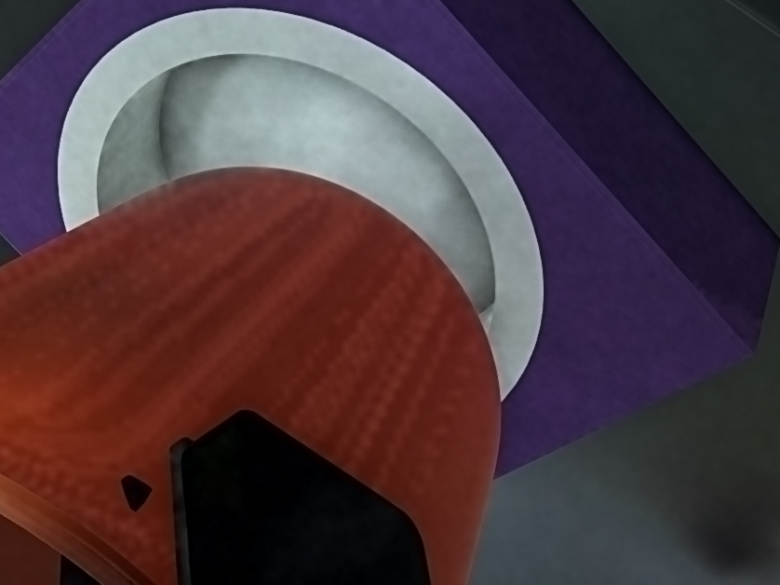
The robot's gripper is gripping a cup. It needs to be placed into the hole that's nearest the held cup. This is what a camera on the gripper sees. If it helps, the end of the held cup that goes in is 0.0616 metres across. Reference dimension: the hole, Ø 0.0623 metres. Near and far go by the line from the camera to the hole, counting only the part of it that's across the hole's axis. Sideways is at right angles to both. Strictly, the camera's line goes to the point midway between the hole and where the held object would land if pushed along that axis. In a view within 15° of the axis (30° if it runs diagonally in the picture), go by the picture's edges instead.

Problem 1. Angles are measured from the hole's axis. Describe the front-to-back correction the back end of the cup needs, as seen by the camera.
Leaning away from the camera
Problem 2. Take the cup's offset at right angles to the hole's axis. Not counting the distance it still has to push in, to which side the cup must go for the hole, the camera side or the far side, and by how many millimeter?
To the far side, 5.9 mm.
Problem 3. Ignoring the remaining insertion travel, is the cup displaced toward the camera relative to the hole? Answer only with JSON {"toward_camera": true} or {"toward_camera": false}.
{"toward_camera": true}
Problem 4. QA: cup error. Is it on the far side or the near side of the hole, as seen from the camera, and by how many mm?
Near side, 5.9 mm
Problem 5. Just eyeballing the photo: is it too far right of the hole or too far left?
It's too far right.
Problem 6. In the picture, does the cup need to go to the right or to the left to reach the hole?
It needs to go to the left.
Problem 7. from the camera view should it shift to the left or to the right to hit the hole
to the left
